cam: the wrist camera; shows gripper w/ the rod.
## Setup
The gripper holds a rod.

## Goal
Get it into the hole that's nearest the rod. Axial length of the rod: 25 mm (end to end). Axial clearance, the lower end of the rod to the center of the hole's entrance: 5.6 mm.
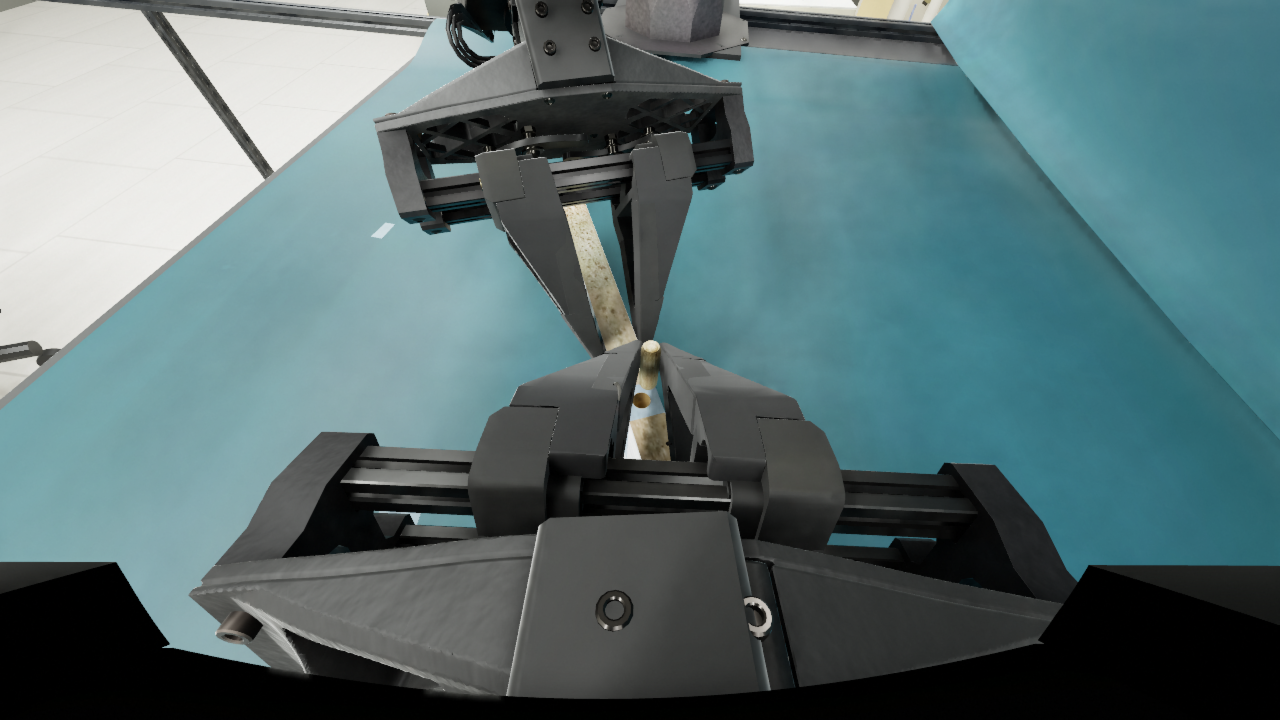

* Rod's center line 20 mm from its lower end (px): [650, 354]
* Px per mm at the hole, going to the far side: 2.0
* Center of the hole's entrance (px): [641, 400]
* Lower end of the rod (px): [647, 384]
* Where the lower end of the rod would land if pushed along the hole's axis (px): [647, 390]
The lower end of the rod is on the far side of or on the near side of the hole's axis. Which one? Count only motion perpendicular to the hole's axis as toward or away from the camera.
Far side
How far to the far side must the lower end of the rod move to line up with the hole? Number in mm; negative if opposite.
-5
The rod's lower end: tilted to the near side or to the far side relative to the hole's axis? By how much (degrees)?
Near side, 4°
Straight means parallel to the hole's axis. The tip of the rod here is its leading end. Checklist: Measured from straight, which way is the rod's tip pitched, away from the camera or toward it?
The tip is pitched 4° toward the camera.
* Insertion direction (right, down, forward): [-0.04, 0.59, 0.81]
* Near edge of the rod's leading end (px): [647, 391]
